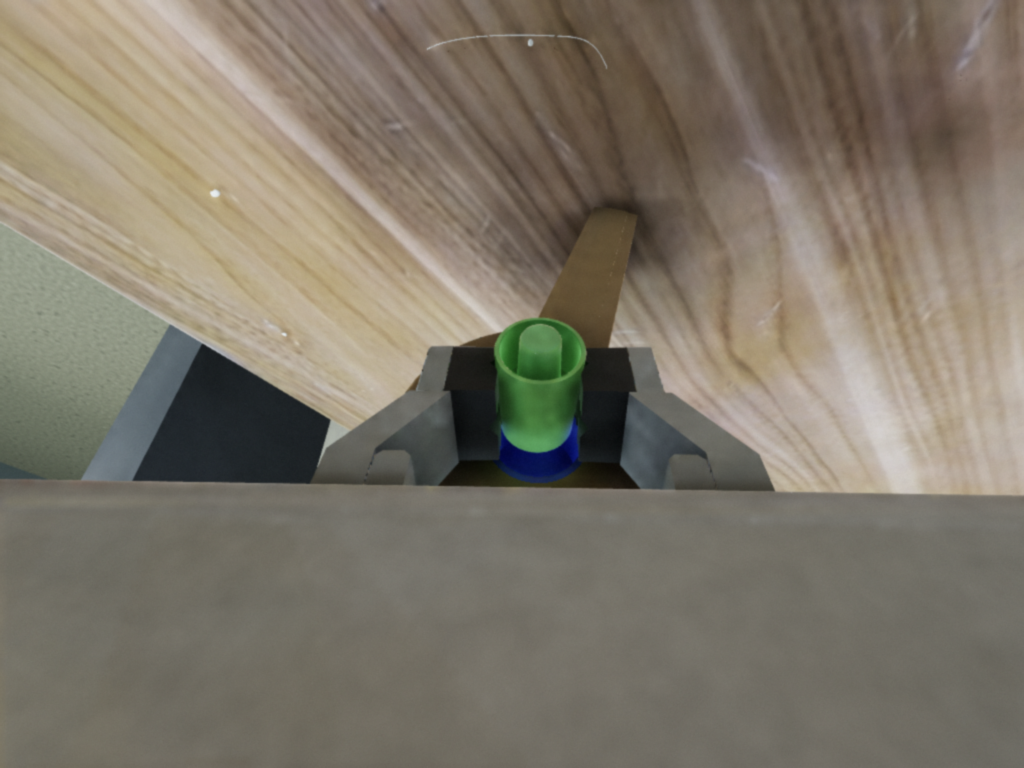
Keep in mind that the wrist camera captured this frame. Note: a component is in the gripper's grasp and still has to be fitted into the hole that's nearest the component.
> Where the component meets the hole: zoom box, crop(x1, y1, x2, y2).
crop(450, 240, 700, 490)
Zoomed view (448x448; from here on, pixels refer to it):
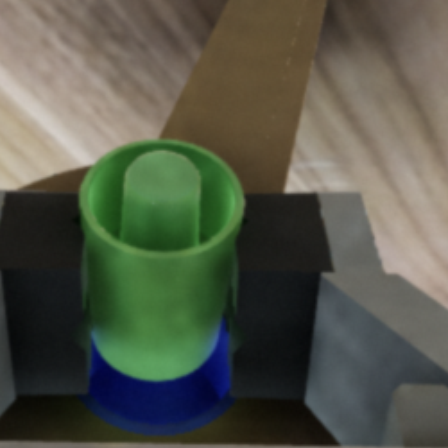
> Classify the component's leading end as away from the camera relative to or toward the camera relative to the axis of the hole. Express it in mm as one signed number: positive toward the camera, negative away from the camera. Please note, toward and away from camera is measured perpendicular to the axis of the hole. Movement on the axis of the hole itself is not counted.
-2
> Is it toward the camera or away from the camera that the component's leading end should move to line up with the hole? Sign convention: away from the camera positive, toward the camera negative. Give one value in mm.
-2
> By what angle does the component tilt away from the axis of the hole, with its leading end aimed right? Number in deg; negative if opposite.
+1.3
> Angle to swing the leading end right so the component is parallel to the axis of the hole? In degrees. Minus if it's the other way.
-1.3
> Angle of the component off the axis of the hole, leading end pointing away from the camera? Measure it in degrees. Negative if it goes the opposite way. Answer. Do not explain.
-1.7
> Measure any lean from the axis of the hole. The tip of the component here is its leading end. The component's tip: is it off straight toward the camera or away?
Toward, by 1.7°.
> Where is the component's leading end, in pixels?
(154, 327)
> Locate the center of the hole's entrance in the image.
(155, 351)
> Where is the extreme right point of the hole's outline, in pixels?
(237, 359)
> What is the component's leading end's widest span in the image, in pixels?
128 px
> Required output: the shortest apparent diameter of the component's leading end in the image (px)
104 px
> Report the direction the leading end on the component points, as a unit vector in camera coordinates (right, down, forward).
[0.00, 0.64, 0.77]
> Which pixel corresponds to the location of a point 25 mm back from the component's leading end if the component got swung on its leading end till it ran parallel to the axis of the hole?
(167, 193)
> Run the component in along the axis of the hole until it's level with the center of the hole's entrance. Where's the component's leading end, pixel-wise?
(154, 334)
